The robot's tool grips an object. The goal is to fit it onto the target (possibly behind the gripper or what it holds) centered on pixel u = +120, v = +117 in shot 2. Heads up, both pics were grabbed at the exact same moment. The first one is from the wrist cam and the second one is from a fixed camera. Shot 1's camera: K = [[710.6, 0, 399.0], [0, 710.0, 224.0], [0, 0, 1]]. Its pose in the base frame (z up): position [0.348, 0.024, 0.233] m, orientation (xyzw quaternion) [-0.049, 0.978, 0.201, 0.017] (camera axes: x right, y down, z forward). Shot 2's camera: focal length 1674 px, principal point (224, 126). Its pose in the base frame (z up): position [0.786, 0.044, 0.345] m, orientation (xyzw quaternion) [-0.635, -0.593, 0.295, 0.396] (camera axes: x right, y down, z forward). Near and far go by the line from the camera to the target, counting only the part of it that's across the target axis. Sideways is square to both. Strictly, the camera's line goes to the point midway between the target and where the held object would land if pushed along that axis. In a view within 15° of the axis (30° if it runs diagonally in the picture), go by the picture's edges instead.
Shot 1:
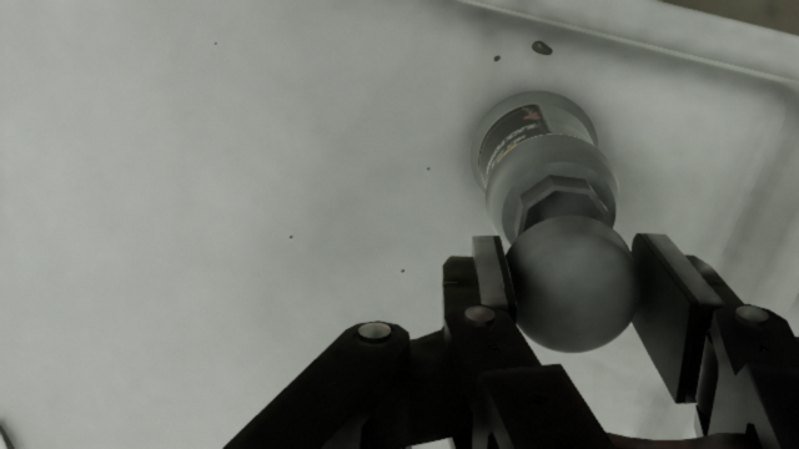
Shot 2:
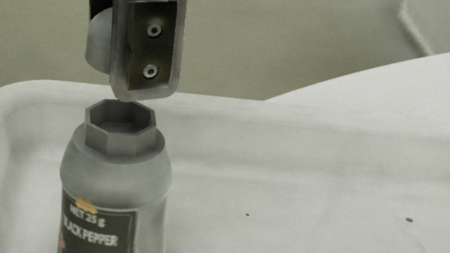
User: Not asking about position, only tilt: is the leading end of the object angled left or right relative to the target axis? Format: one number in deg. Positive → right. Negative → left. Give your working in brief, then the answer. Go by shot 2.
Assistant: Leading end at (132, 54)
10 mm back along its center line: (132, 26)
If it were straight, that would be at (134, 26)
The difference has a component of 2.5 px left
At about 3.11 px/mm, that's 2.5 / 3.11 = 0.8 mm
Its back end leans asin(0.8 / 10) = 5° that way, so its leading end points right
Final answer: 5

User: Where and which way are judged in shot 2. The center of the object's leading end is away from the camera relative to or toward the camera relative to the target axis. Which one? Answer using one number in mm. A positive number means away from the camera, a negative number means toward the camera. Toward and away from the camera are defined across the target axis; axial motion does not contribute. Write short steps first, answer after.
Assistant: Shot 2: leading end at (132, 54), target at (120, 117)
Shot 1: leading end at (566, 278), target at (563, 228)
Let g be the gap along the axis, d the offset away from shot 2's camera, and s the offset to the right in shot 2
s ≈ 2.4 mm
In shot 2 it looks 20.7 mm out along the axis: 0.86 g + 0.51 d = 20.7
In shot 1 it looks -3.6 mm across the axis (right is positive): 0.81 d - 0.59 s = -3.6
Solving: g = 25.7 mm, d = -2.7 mm
Final answer: -2.7
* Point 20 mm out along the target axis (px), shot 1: (576, 261)
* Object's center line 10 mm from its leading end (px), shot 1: (575, 296)
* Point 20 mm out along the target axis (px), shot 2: (124, 64)
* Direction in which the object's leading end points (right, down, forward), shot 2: [-0.01, 0.86, 0.51]
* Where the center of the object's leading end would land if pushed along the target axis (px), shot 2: (127, 121)
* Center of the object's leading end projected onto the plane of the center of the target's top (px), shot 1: (551, 234)

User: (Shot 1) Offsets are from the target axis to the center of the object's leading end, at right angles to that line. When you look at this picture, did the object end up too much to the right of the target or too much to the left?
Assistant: left
